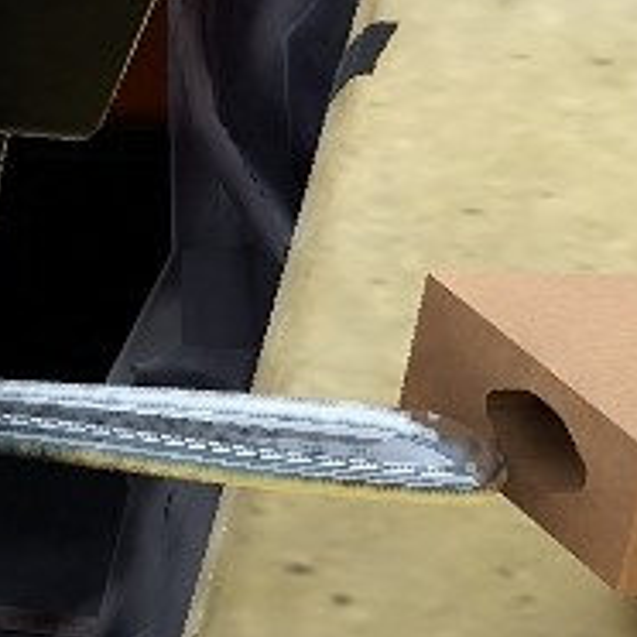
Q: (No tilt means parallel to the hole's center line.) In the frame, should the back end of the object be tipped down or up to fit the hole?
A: down
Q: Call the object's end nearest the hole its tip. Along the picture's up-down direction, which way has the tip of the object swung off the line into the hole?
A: Downward
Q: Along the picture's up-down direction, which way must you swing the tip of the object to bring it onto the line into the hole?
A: Upward
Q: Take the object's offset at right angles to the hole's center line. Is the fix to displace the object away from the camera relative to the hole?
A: No
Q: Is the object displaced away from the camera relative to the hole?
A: Yes
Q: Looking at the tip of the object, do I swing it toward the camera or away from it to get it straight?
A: Away
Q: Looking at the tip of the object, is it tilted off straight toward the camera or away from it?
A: Toward
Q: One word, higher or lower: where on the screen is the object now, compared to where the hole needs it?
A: lower
